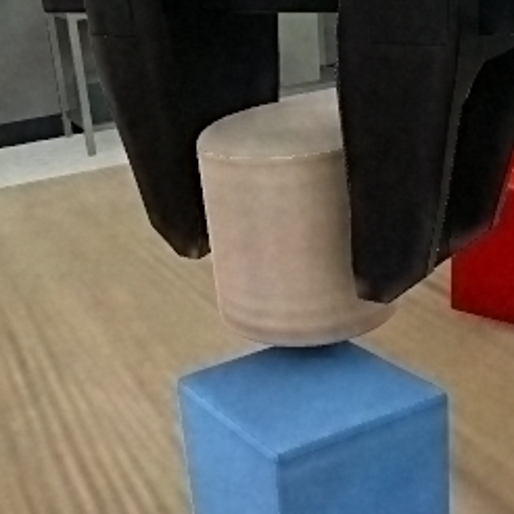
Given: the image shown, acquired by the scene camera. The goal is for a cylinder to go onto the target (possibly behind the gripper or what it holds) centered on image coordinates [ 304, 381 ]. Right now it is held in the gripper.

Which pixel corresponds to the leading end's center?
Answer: (309, 305)
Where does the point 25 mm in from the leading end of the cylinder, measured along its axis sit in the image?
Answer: (296, 154)
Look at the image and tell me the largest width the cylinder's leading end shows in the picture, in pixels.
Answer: 182 px
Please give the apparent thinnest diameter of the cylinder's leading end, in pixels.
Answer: 81 px
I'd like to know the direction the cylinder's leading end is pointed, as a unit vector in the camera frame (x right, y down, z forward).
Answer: [0.16, 0.86, 0.48]
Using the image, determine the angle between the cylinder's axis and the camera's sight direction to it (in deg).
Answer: 64°
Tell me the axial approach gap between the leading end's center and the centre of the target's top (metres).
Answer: 0.004 m
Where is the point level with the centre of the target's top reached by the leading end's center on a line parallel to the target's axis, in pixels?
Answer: (311, 327)
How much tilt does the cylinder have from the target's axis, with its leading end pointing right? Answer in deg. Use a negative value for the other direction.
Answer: +1
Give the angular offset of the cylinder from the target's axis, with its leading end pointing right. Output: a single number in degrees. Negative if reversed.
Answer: +1
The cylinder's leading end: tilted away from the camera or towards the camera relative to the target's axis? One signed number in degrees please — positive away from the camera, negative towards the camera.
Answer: +4
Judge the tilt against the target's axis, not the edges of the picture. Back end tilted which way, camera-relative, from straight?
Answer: Toward the camera.
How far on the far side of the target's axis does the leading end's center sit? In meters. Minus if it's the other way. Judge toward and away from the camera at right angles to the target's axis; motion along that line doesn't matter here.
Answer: +0.020
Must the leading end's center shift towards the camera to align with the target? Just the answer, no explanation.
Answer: yes
